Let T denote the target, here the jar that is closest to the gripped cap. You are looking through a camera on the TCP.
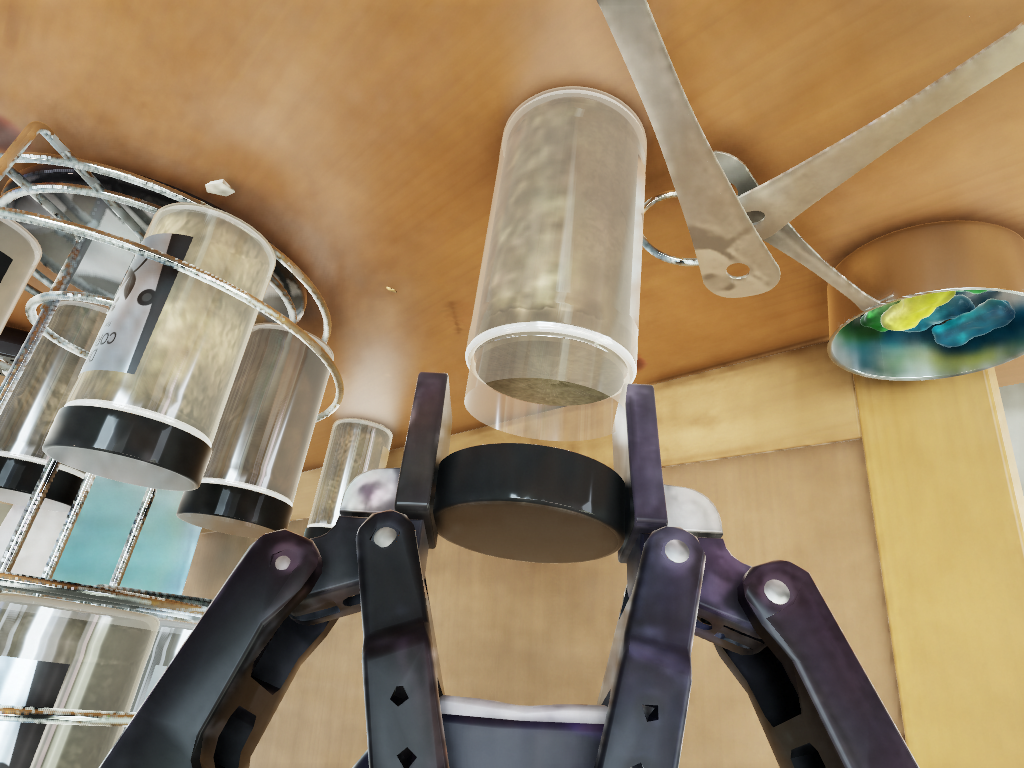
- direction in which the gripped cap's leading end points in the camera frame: [0.11, -0.85, 0.51]
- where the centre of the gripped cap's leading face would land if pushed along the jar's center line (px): [542, 379]
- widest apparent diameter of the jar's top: 149 px
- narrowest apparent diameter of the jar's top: 63 px
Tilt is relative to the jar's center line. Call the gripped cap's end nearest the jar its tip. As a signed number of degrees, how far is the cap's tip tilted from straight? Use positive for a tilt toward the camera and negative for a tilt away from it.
-6.5°
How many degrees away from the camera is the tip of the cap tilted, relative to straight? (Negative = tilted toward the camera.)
6.5°
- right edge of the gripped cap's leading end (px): [625, 494]
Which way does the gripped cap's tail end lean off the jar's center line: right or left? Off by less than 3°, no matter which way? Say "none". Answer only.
none
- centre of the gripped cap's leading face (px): [530, 484]
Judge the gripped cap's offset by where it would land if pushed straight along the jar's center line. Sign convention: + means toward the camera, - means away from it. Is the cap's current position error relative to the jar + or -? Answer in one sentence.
The error is -.
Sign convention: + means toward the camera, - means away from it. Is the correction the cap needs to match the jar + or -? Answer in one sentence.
The correction is +.
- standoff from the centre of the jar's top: 27 mm
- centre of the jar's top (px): [548, 376]
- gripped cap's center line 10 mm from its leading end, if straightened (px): [525, 526]
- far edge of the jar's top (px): [545, 404]
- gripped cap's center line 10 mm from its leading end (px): [526, 525]
